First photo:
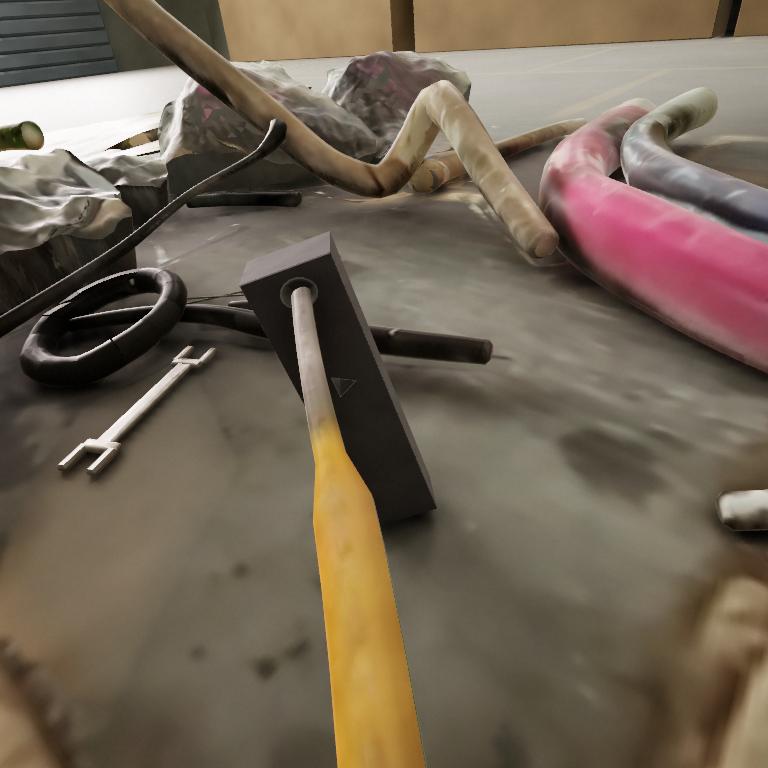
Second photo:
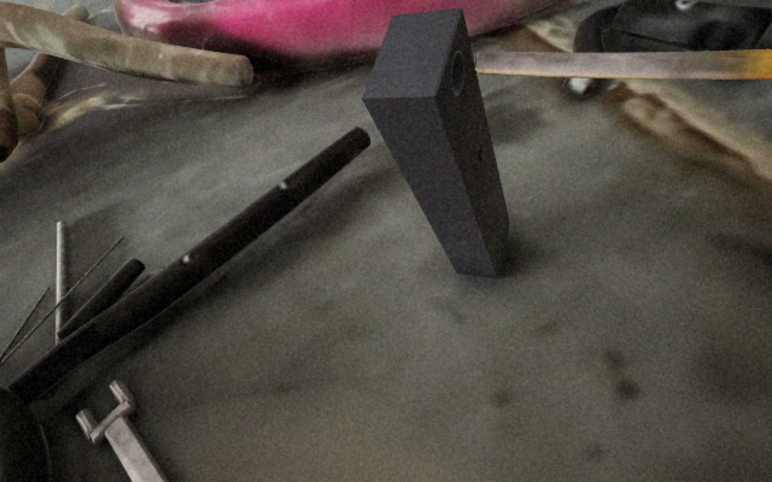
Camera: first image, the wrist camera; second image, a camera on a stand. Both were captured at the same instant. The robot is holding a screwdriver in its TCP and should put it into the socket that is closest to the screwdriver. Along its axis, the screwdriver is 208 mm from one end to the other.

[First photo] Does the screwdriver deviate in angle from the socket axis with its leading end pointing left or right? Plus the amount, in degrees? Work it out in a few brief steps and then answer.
Leading end at x=300, y=292
50 mm back along its center line: x=324, y=445
If it were straight, that would be at x=288, y=416
The difference has a component of 39.3 px right
At about 5.8 px/mm, that's 39.3 / 5.8 = 6.8 mm
Its rear end leans asin(6.8 / 50) = 8° that way, so its leading end points left
=> left, 8°

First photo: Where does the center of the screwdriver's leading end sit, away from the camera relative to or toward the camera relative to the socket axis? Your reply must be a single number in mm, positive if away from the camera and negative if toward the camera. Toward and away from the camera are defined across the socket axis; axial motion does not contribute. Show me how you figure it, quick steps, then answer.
The first photo: leading end at x=300, y=292, socket at x=299, y=293
The second photo: leading end at x=474, y=62, socket at x=457, y=73
Let g be the gap along the axis, d the offset away from the first photo's camera, and s the offset to the right in the first photo
s ≈ 0.4 mm
In the first photo it looks -0.3 mm out along the axis: 0.42 g + 0.91 d = -0.3
In the second photo it looks 3.5 mm out along the axis: 0.96 g + 0.08 d + 0.28 s = 3.5
Solving: g = 3.7 mm, d = -2.0 mm
=> -2.0

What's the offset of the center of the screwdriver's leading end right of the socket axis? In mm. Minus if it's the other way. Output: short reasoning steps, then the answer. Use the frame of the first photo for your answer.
Leading end at x=300, y=292, socket at x=299, y=293
Gap along the axis ≈ 3.8 mm
Pushed straight in, it lands at x=301, y=286
Its miss has a component of 1.6 px right
Scale that way ≈ 4.01 px/mm
Offset = 1.6 / 4.01 = 0.4 mm
=> 0.4

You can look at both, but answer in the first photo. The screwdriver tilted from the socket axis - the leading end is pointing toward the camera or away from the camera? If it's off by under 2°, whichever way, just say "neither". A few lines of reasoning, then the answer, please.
Leading end at x=300, y=292
50 mm back along its center line: x=324, y=445
If it were straight, that would be at x=288, y=416
The difference has a component of 29.4 px away from the camera
At about 4.5 px/mm, that's 29.4 / 4.5 = 6.5 mm
Its rear end leans asin(6.5 / 50) = 7° that way, so its leading end points toward the camera
=> toward
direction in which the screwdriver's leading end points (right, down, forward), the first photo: [-0.20, -0.67, 0.72]
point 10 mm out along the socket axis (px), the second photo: x=504, y=70
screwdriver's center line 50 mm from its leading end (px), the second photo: x=745, y=72
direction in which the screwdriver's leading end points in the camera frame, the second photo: [-0.96, -0.13, 0.24]
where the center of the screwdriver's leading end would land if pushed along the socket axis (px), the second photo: x=457, y=63
